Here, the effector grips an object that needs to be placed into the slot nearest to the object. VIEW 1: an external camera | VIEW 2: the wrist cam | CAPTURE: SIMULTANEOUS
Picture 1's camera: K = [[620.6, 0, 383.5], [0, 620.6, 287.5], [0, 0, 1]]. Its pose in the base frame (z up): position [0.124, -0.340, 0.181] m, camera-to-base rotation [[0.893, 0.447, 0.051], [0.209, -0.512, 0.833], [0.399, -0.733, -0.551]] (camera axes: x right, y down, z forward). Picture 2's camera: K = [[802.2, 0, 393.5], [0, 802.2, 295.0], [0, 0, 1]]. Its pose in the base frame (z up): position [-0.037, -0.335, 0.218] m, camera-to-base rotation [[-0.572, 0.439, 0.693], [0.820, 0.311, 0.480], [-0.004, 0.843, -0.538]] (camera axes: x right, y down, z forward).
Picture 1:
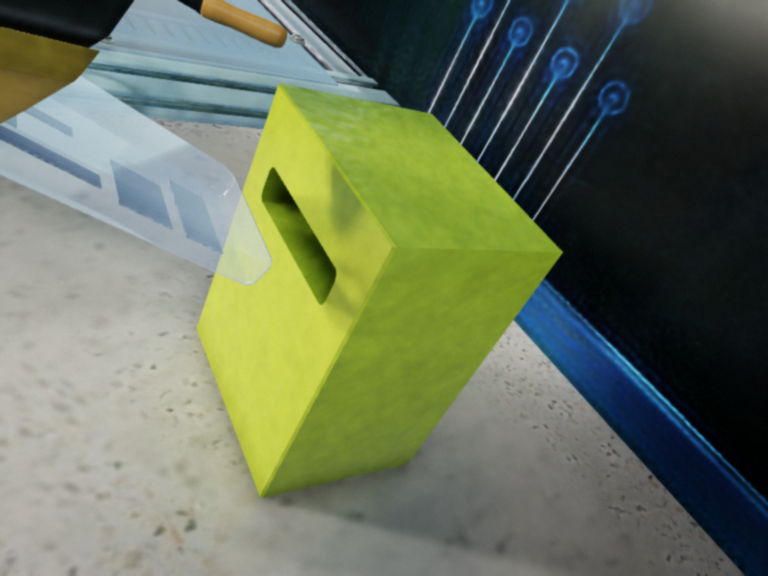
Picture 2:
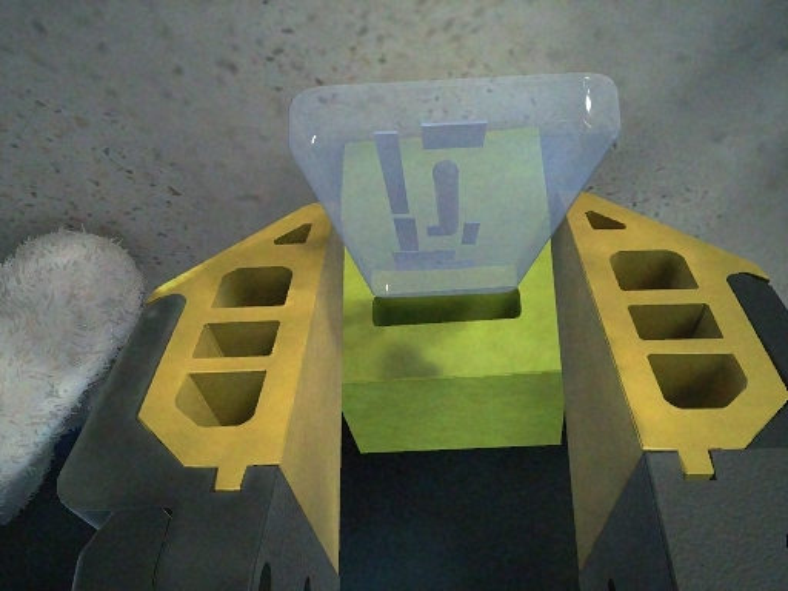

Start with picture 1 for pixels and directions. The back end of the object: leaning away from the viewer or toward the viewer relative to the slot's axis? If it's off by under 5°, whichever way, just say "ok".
Toward

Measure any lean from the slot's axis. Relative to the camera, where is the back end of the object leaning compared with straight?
Toward the camera

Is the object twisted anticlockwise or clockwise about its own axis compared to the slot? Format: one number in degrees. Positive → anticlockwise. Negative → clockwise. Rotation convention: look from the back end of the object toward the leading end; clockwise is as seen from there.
0

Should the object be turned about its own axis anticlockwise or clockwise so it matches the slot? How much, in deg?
0°

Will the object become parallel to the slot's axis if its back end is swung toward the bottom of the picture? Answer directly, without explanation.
Yes

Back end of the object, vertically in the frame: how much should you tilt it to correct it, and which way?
22°, down

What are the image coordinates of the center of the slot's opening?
(295, 231)

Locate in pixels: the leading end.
(245, 227)

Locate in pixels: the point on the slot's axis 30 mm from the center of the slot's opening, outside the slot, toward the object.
(164, 226)

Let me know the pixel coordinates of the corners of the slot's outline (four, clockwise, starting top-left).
(272, 163), (338, 273), (321, 309), (259, 197)

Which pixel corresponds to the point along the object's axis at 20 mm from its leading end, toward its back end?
(169, 185)

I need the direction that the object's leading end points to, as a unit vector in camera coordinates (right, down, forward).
[0.59, 0.34, 0.74]

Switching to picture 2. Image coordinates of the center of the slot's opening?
(445, 306)

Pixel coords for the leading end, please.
(443, 282)

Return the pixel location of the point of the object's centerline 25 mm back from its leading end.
(444, 266)

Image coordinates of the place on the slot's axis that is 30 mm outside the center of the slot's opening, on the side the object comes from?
(436, 241)

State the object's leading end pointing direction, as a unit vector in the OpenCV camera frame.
[0.06, 0.14, 0.99]

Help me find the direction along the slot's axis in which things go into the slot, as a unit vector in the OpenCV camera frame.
[0.13, 0.53, 0.84]

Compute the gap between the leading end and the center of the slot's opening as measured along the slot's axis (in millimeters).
12.2 mm

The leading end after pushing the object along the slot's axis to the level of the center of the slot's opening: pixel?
(447, 307)

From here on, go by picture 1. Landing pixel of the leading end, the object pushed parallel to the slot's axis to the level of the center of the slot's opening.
(295, 229)
